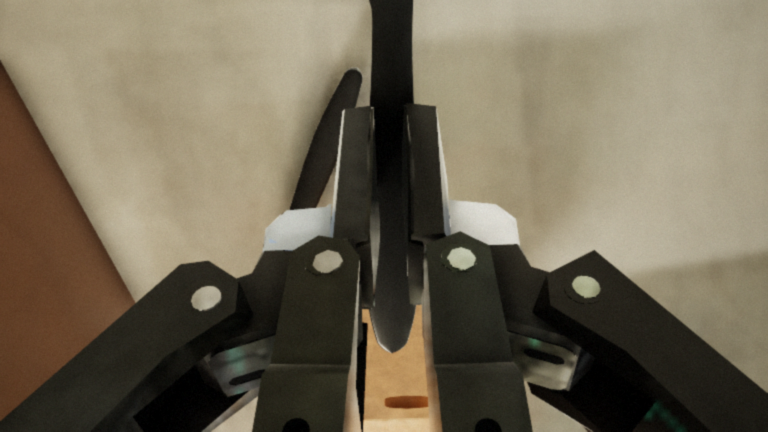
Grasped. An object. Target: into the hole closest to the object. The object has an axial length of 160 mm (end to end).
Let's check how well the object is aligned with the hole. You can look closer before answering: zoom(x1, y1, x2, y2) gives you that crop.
zoom(250, 122, 560, 432)
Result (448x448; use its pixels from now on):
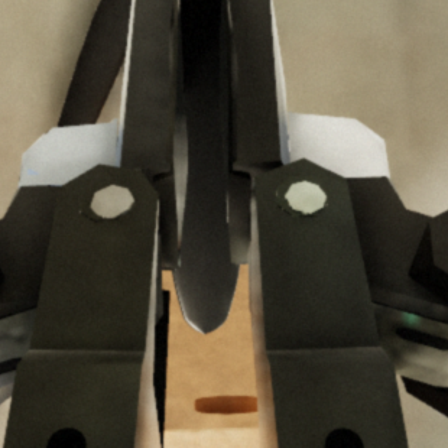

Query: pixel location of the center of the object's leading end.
(205, 329)

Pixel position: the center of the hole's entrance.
(229, 404)

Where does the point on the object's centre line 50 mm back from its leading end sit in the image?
(202, 104)

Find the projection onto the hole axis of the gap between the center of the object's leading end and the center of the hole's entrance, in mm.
30.5 mm

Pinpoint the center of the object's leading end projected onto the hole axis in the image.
(227, 299)

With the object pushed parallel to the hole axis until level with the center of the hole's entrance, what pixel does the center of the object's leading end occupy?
(209, 435)

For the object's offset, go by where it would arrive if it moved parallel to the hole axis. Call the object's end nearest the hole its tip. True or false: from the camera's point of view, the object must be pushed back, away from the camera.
True

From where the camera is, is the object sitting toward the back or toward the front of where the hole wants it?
front

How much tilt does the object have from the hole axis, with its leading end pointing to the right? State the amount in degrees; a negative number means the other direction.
-1

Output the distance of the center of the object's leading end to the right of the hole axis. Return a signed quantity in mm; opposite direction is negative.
-4.3

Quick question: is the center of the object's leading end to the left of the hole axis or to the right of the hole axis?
left
